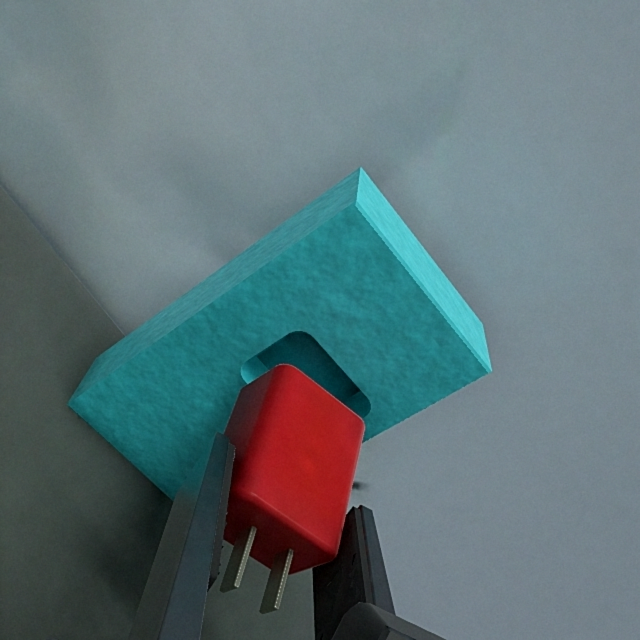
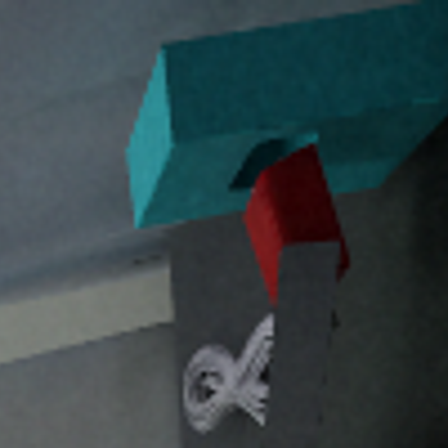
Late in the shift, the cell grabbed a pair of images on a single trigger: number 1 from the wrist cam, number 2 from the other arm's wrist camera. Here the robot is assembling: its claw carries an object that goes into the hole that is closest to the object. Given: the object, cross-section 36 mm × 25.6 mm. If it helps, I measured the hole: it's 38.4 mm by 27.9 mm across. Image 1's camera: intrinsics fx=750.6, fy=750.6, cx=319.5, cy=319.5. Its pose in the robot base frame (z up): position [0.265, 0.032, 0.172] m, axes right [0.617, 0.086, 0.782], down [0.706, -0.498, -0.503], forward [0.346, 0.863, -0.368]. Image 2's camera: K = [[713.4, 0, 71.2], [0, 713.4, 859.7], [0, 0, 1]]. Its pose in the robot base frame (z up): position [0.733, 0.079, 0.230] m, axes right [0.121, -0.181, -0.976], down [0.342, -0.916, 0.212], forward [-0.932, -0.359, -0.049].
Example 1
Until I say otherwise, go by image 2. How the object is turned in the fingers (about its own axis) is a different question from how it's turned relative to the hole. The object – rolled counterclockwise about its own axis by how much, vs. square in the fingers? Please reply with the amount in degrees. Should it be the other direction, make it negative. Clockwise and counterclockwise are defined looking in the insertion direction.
-12
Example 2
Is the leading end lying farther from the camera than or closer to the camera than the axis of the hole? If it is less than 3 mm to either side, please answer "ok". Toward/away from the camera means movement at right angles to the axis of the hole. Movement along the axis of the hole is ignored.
ok
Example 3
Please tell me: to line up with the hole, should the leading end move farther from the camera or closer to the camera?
Farther
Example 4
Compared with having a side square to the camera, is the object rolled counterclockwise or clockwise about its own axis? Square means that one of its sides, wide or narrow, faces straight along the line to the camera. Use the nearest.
Clockwise
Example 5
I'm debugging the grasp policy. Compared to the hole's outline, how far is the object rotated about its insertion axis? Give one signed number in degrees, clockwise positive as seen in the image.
-7°
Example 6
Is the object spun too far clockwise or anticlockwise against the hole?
anticlockwise
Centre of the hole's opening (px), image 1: (306, 389)
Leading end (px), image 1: (303, 406)
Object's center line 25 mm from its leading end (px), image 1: (283, 472)
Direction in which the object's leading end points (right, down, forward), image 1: [0.21, -0.68, 0.70]
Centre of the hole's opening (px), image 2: (271, 163)
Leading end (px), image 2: (276, 180)
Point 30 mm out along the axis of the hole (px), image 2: (276, 249)
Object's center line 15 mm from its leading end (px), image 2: (289, 218)
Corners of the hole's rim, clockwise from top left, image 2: (255, 142), (323, 130), (285, 182), (225, 192)
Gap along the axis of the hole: 6.4 mm
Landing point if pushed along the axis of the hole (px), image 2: (275, 161)
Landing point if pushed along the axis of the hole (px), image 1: (305, 394)
